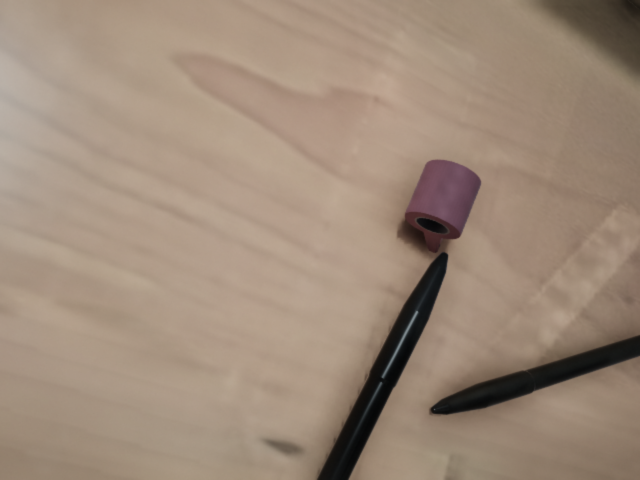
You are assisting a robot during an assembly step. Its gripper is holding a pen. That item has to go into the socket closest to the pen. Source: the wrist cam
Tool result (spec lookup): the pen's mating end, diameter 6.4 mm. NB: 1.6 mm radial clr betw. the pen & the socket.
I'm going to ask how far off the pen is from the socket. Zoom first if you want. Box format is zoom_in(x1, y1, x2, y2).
zoom_in(390, 210, 530, 350)
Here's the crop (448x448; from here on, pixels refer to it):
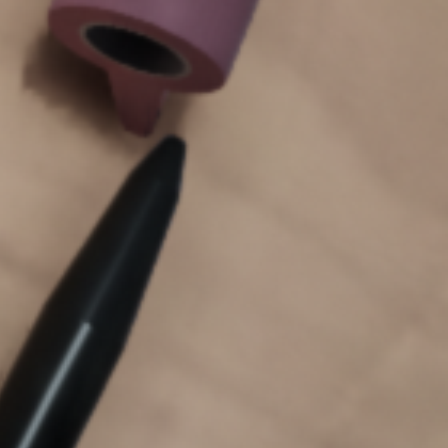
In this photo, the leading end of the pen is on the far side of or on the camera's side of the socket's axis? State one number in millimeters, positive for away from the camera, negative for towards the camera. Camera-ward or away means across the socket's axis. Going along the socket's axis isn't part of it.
4.7
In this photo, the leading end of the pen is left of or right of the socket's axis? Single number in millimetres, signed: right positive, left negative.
6.5
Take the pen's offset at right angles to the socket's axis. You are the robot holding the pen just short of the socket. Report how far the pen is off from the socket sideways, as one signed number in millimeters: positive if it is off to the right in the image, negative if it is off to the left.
+6.5 mm
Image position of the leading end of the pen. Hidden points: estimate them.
(177,138)
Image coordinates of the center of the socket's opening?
(134,50)
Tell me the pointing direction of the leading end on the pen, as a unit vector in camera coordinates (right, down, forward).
[0.47, -0.86, 0.19]
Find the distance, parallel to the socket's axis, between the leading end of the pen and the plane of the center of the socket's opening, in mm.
4.8 mm
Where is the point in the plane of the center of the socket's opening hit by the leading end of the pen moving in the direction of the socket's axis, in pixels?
(195,91)
